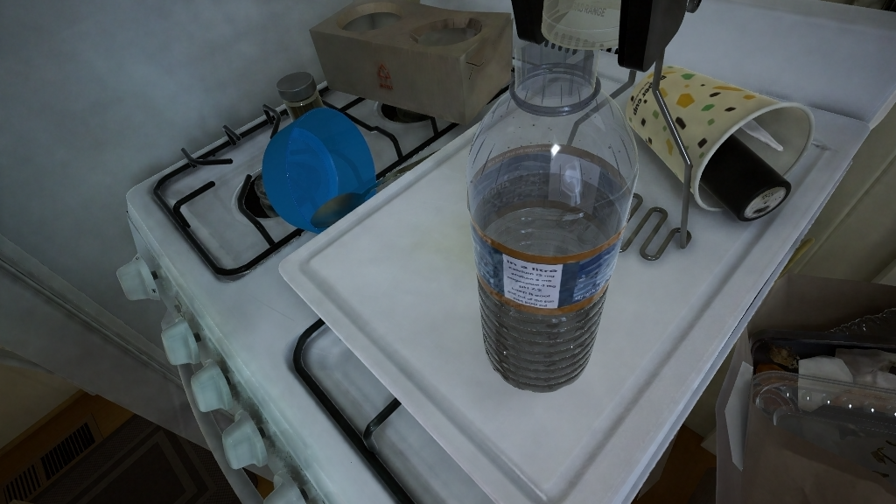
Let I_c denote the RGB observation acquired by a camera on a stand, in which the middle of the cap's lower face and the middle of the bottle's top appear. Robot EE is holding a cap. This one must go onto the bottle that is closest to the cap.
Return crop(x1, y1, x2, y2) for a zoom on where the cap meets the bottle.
crop(480, 0, 700, 220)
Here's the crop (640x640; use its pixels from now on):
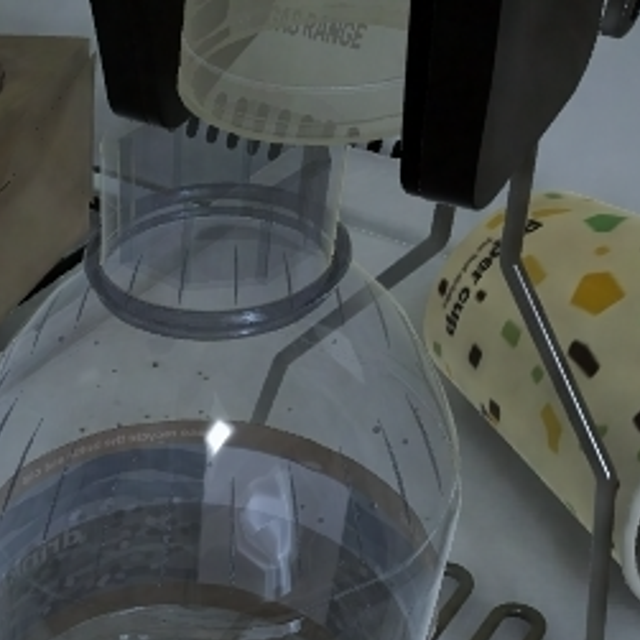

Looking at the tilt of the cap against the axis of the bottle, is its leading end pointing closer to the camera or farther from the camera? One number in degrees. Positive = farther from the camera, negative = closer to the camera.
0

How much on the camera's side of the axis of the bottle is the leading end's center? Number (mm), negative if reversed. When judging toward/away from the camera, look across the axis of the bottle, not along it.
0.2

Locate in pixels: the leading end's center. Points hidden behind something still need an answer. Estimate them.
(323, 77)

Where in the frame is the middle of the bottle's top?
(221, 149)

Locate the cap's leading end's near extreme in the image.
(320, 146)

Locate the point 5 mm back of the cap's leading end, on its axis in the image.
(331, 21)

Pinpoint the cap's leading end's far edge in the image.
(326, 17)

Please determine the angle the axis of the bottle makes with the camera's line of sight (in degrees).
64

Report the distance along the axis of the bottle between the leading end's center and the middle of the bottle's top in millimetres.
6.9 mm

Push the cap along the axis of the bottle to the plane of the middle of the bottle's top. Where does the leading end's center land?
(314, 148)

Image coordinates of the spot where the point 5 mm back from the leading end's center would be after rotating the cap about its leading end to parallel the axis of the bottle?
(330, 21)

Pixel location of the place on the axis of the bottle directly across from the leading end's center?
(226, 79)
